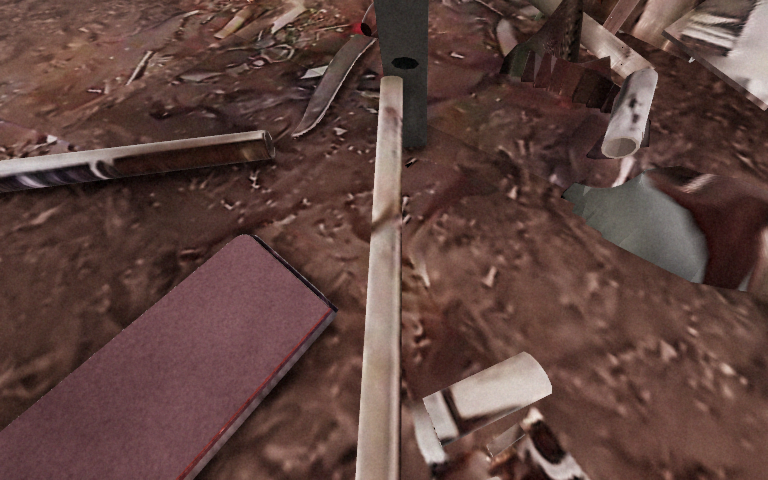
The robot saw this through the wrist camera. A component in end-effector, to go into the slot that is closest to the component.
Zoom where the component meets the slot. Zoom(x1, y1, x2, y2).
zoom(330, 30, 440, 140)
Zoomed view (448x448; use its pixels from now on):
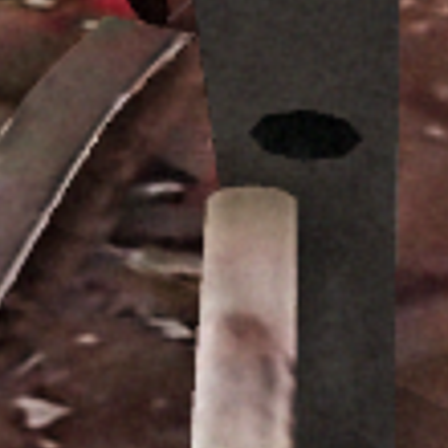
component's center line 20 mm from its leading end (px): [248, 282]
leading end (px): [251, 199]
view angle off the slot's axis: 29 degrees
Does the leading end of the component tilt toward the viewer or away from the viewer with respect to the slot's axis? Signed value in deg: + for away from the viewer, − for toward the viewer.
0
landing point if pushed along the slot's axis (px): [251, 194]
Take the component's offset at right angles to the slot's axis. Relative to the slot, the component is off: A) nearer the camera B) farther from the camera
B
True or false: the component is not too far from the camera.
False
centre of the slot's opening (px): [305, 136]
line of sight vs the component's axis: 32 degrees
